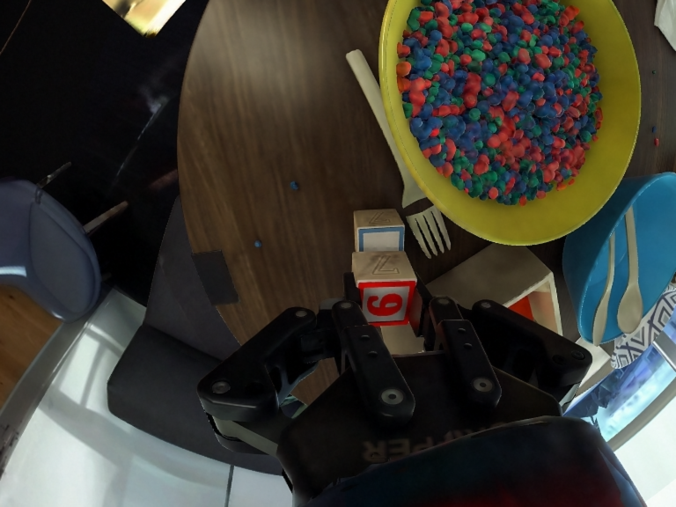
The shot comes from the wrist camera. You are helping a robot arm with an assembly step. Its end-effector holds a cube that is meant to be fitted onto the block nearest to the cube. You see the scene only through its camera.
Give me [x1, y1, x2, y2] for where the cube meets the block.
[310, 180, 460, 330]
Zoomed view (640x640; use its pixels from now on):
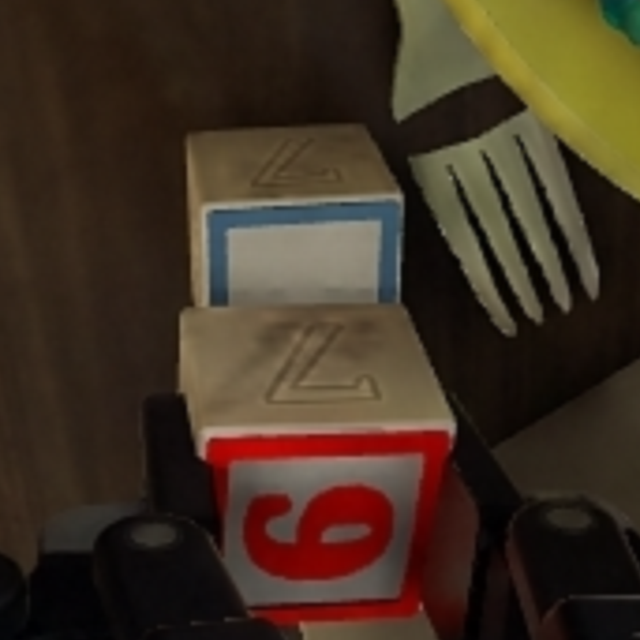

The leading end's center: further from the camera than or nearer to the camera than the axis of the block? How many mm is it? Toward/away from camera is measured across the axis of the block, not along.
4.5 mm further

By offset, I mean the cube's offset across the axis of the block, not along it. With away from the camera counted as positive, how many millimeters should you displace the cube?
-4.5 mm

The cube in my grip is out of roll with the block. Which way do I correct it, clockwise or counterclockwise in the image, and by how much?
Counterclockwise, by 3°.

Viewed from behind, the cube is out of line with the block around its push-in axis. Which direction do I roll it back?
Counterclockwise

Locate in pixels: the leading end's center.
(285,397)

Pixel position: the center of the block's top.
(304,294)

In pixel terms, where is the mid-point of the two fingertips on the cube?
(293,451)

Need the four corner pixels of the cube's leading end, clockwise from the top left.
(178,303), (404,300), (381,481), (173,488)

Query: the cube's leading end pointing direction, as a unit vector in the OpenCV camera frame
[-0.03, -0.49, 0.87]

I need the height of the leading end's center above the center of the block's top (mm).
18.0

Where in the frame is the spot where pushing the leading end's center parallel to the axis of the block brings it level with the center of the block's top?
(268,332)
